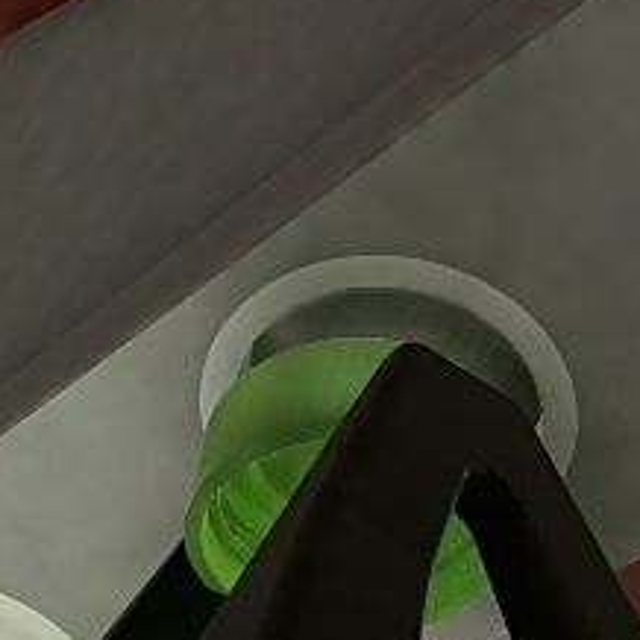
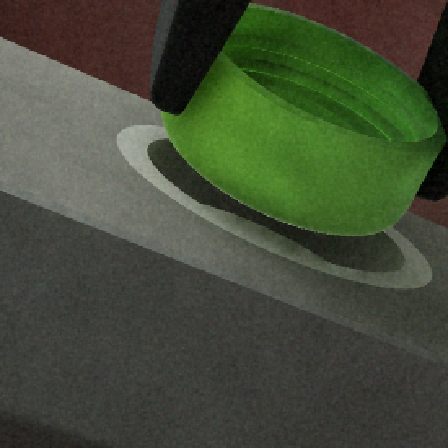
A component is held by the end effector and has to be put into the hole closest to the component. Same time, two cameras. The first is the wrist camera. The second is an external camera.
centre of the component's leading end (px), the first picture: (357, 440)
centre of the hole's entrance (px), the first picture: (386, 419)
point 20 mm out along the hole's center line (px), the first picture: (350, 549)
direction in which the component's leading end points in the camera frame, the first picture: [-0.02, -0.65, 0.76]
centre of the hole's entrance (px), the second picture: (279, 202)
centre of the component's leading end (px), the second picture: (281, 162)
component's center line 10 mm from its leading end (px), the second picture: (319, 91)
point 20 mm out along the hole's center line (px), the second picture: (355, 47)
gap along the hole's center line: 4 mm
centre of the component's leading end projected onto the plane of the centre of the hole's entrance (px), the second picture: (266, 193)
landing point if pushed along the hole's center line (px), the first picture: (364, 416)
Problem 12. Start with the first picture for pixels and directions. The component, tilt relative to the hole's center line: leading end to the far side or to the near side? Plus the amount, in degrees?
8 degrees to the near side
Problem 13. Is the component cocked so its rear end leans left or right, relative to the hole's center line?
right
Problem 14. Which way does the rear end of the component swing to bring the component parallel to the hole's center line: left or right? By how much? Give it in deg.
10 degrees left
